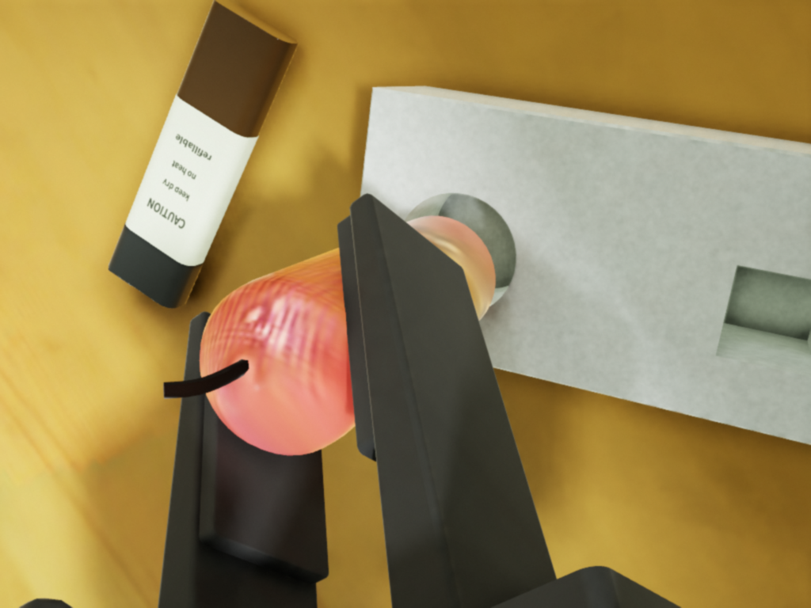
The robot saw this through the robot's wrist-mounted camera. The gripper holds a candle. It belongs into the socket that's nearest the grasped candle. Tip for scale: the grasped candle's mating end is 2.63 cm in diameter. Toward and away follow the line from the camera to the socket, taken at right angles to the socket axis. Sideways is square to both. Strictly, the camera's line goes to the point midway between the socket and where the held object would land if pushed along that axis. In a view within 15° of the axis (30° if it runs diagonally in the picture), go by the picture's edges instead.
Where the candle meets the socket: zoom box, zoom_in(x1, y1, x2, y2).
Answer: zoom_in(170, 30, 660, 520)
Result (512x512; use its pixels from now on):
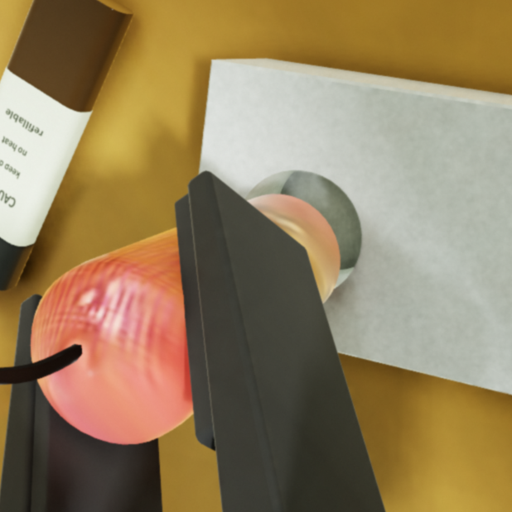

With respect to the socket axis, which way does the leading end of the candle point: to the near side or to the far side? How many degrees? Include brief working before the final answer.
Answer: If it were straight, the candle would be seen about 22° from end-on
It's seen about 22° from end-on
Its back end leans 22 - 22 = 0°
Answer: 0°

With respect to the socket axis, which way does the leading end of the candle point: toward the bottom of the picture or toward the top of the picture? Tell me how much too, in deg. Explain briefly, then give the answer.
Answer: Leading end at (279, 257)
50 mm back along its center line: (174, 315)
If it were straight, that would be at (178, 321)
The difference has a component of 6.2 px toward the top of the picture
At about 6.45 px/mm, that's 6.2 / 6.45 = 1.0 mm
Its back end leans asin(1.0 / 50) = 1° that way, so its leading end points toward the bottom of the picture
Answer: 1° down

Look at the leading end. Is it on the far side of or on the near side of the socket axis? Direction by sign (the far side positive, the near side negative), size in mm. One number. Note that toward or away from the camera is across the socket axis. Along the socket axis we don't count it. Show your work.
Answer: Leading end at (279, 257), socket at (297, 234)
Gap along the axis ≈ 6.1 mm
Pushed straight in, it lands at (288, 251)
Its miss has a component of 16.5 px to the far side
Scale that way ≈ 4.51 px/mm
Offset = 16.5 / 4.51 = 3.7 mm
Answer: 3.7
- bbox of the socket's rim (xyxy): [236, 170, 361, 297]
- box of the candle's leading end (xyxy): [220, 193, 341, 319]
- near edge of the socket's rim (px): (351, 201)
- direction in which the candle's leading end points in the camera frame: [0.36, -0.21, 0.91]
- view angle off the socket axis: 20°
